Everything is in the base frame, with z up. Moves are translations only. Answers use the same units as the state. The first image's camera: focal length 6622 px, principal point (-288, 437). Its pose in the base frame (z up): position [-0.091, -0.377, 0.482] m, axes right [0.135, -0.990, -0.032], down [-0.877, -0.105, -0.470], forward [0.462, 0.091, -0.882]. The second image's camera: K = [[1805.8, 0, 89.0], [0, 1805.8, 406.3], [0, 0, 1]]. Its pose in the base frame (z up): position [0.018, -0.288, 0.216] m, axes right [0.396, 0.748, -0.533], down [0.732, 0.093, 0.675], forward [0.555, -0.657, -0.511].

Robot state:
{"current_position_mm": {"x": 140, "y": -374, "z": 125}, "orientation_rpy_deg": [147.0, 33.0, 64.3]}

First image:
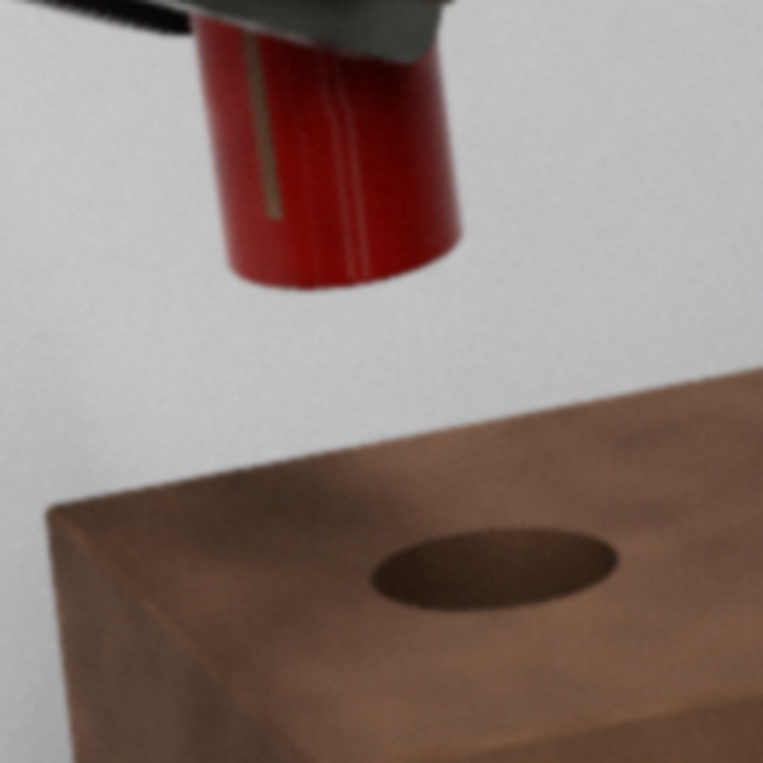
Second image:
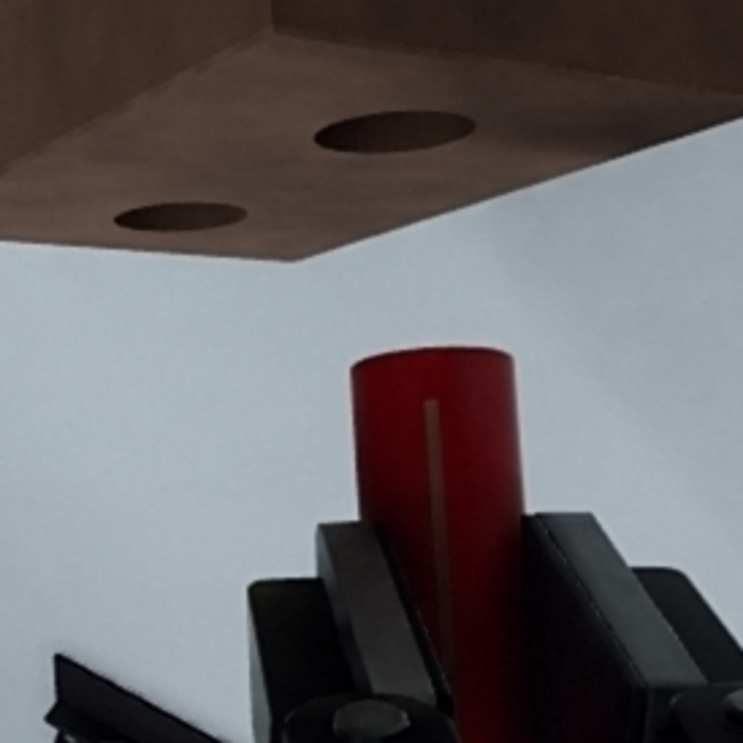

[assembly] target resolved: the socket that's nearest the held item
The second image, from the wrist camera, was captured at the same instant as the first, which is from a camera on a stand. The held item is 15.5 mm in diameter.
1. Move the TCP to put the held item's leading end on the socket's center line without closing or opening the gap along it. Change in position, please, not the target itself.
{"x": 7, "y": -7, "z": -4}

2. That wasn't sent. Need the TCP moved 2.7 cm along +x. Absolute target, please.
{"x": 167, "y": -374, "z": 125}
